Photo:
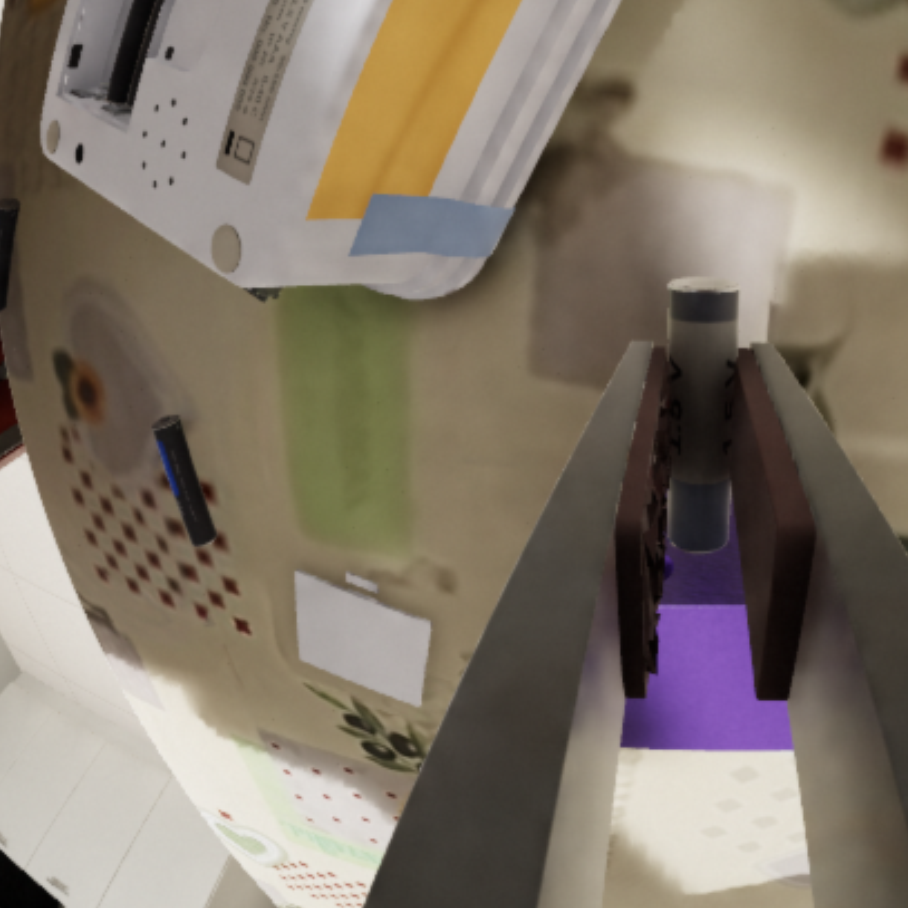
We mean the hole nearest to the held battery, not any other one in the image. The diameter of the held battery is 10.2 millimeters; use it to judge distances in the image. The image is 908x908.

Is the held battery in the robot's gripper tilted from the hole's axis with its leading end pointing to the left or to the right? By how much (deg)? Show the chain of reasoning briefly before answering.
Leading end at (698, 544)
30 mm back along its center line: (702, 374)
If it were straight, that would be at (684, 375)
The difference has a component of 18.2 px to the right
At about 6.7 px/mm, that's 18.2 / 6.7 = 2.7 mm
Its tail end leans asin(2.7 / 30) = 5° that way, so its leading end points to the left
=> 5 degrees left
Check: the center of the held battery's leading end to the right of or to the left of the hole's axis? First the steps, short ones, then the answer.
Leading end at (698, 544), hole at (643, 568)
Gap along the axis ≈ 4.4 mm
Pushed straight in, it lands at (699, 565)
Its miss has a component of 56.7 px to the right
Scale that way ≈ 5.7 px/mm
Offset = 56.7 / 5.7 = 9.9 mm
=> right
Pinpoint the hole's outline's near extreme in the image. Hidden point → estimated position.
(643, 587)
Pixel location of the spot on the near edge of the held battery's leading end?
(701, 561)
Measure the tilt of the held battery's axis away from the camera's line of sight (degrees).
57
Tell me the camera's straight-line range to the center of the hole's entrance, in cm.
10.6 cm
